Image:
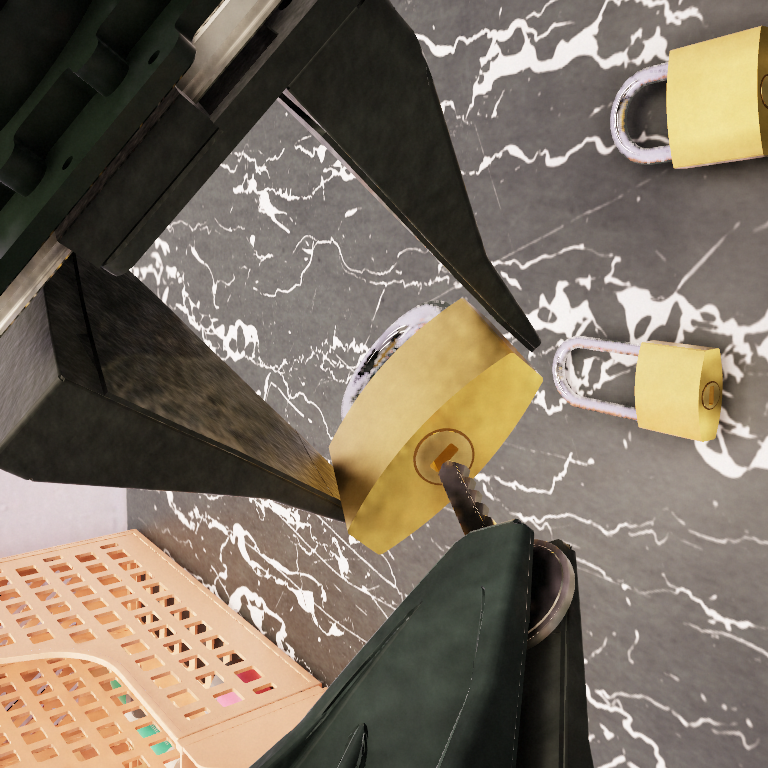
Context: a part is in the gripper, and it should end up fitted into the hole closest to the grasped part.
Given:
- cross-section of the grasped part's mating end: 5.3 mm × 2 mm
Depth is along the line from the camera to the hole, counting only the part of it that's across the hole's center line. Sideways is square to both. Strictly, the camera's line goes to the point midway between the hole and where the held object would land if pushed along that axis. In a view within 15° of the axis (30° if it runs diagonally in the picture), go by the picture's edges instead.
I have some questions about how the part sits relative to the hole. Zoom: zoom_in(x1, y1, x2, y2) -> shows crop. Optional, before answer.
zoom_in(380, 390, 560, 570)
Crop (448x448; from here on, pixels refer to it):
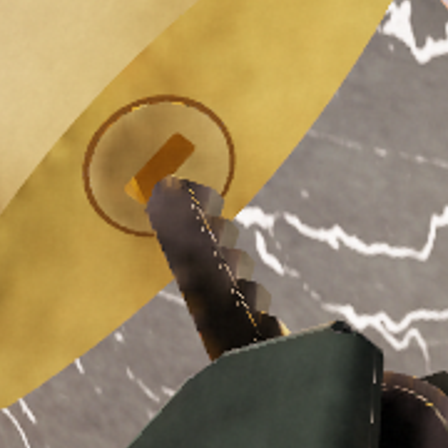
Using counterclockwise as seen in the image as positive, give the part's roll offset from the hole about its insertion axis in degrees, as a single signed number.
-10
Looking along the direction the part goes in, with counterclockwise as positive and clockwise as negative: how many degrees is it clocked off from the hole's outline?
-10°
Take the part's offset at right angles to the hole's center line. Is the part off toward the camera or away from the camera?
toward the camera
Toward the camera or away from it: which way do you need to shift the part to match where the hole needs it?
Away
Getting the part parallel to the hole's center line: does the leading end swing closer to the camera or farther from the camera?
farther
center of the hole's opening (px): (160, 168)
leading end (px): (165, 187)
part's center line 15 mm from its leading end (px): (229, 321)
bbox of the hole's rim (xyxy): [121, 129, 198, 206]
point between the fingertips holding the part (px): (236, 414)
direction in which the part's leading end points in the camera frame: [-0.22, -0.51, 0.84]
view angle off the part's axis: 40°
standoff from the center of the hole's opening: 11 mm
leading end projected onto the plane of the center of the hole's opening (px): (133, 125)
